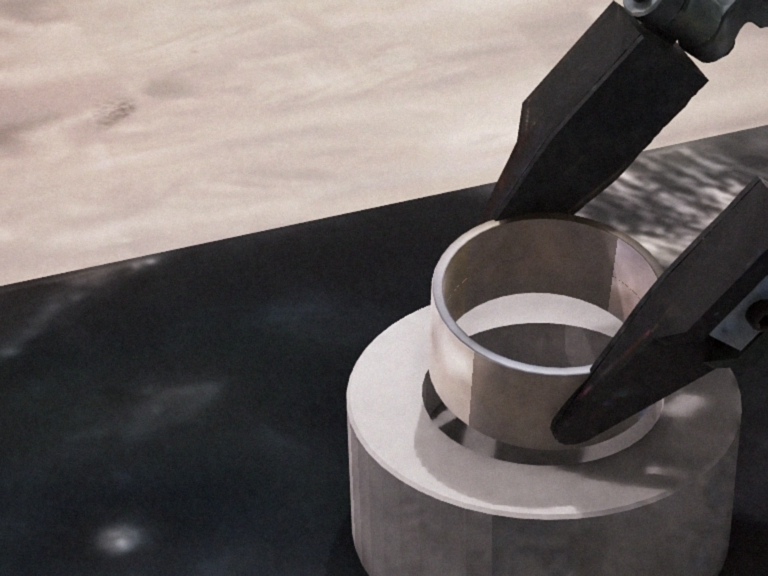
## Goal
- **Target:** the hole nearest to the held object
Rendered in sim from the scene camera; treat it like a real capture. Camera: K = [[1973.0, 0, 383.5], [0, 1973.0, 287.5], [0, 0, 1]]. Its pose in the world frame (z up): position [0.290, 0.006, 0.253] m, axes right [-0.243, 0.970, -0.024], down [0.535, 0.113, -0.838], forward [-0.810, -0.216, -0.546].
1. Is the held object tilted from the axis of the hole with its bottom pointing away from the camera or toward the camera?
away
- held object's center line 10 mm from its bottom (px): [548, 326]

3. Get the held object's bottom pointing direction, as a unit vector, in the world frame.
[-0.15, -0.08, -0.98]

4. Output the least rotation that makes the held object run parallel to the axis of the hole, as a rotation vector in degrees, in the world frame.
[5, -9, 0]
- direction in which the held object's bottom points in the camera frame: [-0.02, 0.73, 0.68]
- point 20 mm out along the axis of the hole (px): [544, 302]

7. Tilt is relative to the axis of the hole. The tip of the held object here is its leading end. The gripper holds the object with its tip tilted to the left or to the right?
The tip is tilted to the left.

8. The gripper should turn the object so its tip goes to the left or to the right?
So the tip goes to the right.
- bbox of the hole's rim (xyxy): [422, 323, 664, 464]

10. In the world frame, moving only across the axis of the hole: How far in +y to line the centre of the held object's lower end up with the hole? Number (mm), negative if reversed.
0.0
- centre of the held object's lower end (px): [543, 365]
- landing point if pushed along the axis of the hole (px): [543, 389]
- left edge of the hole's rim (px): [422, 387]
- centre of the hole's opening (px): [542, 390]
